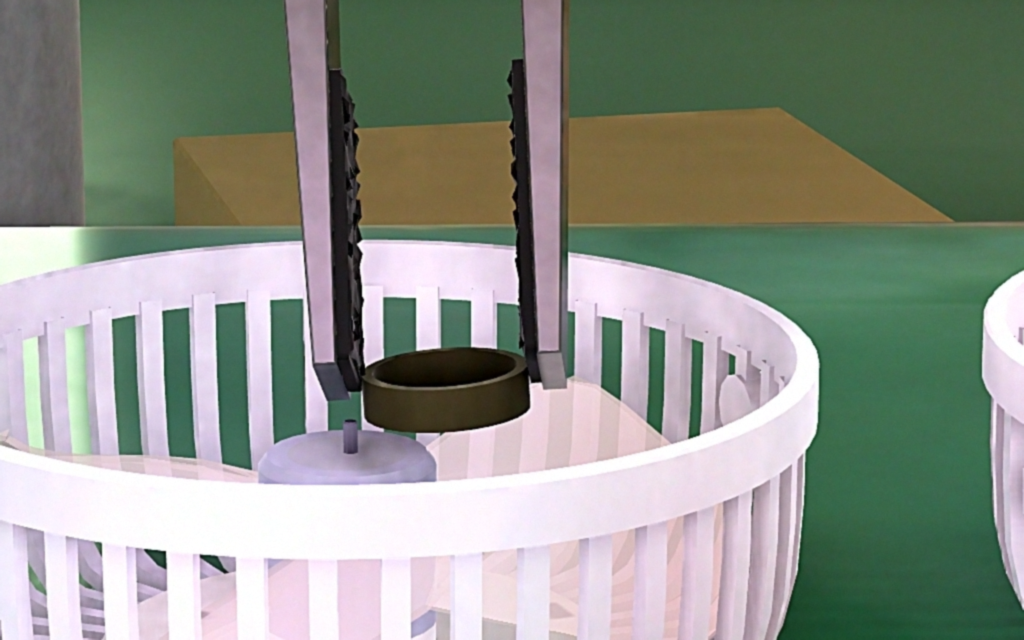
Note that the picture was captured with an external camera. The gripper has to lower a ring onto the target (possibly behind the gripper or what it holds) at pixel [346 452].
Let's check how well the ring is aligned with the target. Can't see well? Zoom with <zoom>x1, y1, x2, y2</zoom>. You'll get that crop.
<zoom>190, 30, 800, 640</zoom>
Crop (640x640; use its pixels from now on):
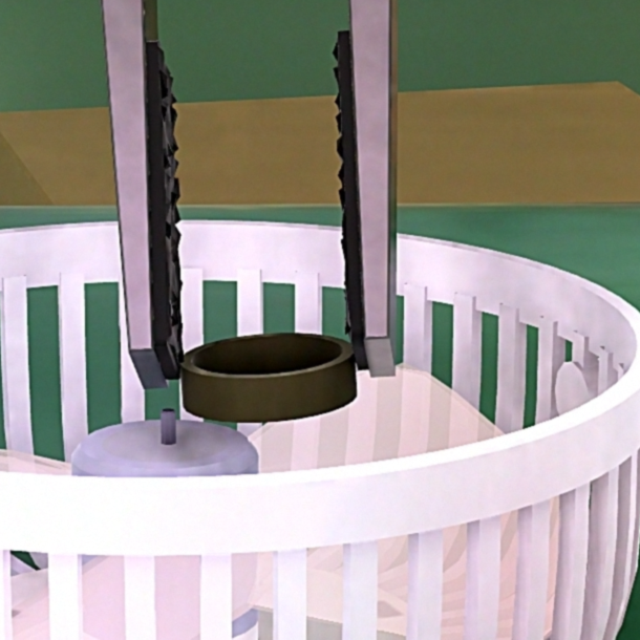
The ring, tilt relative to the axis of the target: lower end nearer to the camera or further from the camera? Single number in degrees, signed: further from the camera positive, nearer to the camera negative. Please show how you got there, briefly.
If it were straight, the ring would be seen about 74° from end-on
It's seen about 75° from end-on
Its upper end leans 75 - 74 = 1° further from the camera, so its lower end points nearer to the camera
=> -1
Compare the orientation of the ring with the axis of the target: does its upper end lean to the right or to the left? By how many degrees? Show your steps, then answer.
Lower end at (270, 398)
10 mm back along its center line: (266, 339)
If it were straight, that would be at (269, 339)
The difference has a component of 3.9 px to the left
At about 6.16 px/mm, that's 3.9 / 6.16 = 0.6 mm
Its upper end leans asin(0.6 / 10) = 3° that way, so its lower end points to the right
=> 3 deg left
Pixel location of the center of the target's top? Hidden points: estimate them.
(164, 443)
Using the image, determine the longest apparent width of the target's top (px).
176
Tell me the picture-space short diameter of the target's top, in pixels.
52
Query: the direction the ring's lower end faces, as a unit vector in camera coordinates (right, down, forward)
[0.06, 0.97, 0.24]
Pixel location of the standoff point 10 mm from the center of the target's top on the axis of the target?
(163, 384)
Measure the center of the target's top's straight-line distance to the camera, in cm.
63.3 cm
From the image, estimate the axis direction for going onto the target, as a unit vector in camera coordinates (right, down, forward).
[0.00, 0.97, 0.26]
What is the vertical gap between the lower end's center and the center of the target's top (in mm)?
6.7
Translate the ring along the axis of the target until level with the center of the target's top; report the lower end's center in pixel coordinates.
(270, 438)
